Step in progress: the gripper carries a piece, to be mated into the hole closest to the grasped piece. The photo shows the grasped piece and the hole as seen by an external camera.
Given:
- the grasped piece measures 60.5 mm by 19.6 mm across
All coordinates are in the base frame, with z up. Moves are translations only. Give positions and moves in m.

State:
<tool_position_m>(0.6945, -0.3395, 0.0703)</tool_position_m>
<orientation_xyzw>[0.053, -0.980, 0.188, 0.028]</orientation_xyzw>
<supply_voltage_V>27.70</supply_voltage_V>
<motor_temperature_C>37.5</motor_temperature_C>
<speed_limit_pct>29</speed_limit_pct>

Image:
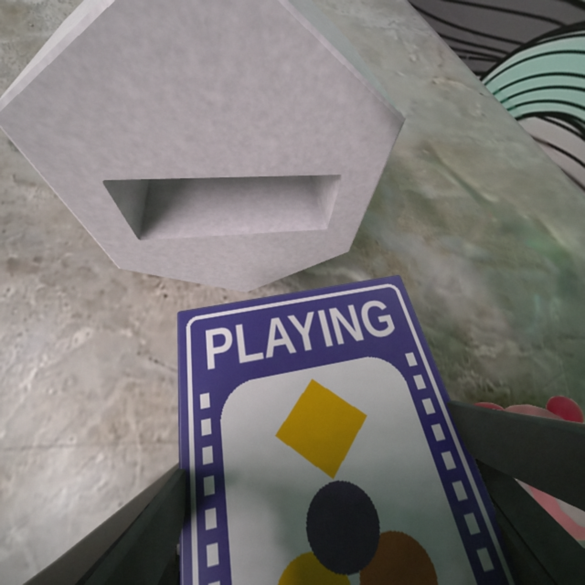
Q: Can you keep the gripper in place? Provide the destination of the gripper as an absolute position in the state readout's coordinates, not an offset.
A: (0.6945, -0.3395, 0.0703)
